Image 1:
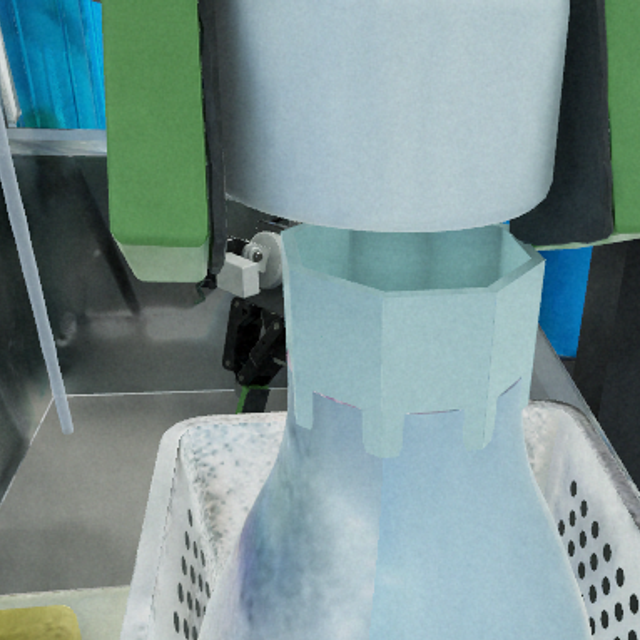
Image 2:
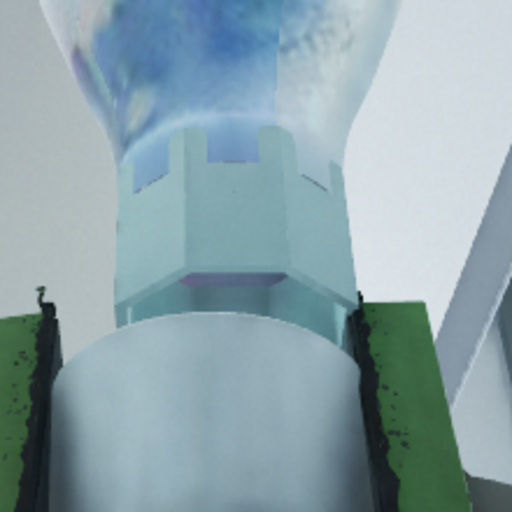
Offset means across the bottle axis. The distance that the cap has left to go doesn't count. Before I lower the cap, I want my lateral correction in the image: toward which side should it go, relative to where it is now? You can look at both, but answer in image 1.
The right.

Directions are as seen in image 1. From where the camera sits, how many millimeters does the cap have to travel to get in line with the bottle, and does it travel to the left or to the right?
3 mm, to the right
